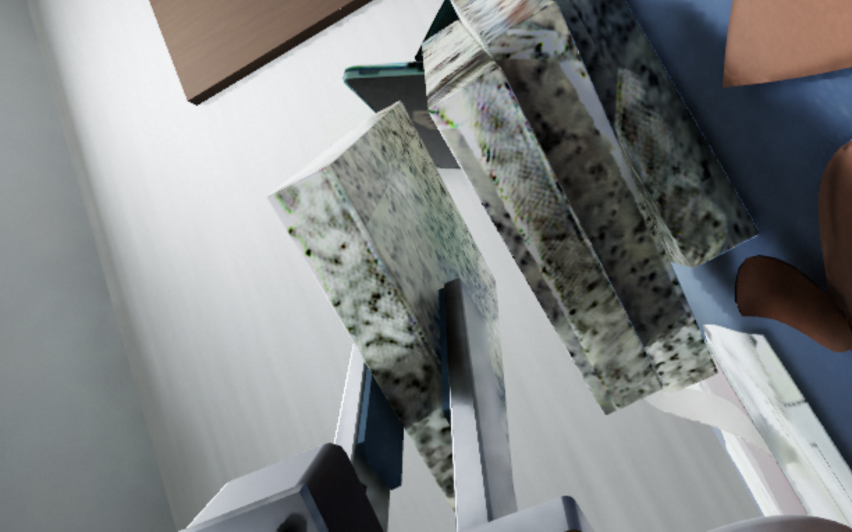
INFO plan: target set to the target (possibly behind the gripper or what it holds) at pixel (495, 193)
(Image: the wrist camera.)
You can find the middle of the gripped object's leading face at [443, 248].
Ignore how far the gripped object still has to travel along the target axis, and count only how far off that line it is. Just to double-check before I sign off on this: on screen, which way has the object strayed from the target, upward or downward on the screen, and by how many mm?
Downward, 9.8 mm

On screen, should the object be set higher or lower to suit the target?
higher

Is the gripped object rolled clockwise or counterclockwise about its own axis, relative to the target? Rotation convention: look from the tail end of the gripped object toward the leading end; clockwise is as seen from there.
Counterclockwise

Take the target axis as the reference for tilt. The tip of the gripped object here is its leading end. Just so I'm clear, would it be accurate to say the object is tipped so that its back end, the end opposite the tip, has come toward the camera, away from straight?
No
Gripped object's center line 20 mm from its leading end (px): [400, 268]
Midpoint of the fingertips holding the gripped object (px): [420, 320]
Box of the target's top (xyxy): [421, 43, 605, 418]
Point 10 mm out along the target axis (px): [472, 205]
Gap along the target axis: 28.7 mm
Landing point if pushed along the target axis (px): [506, 215]
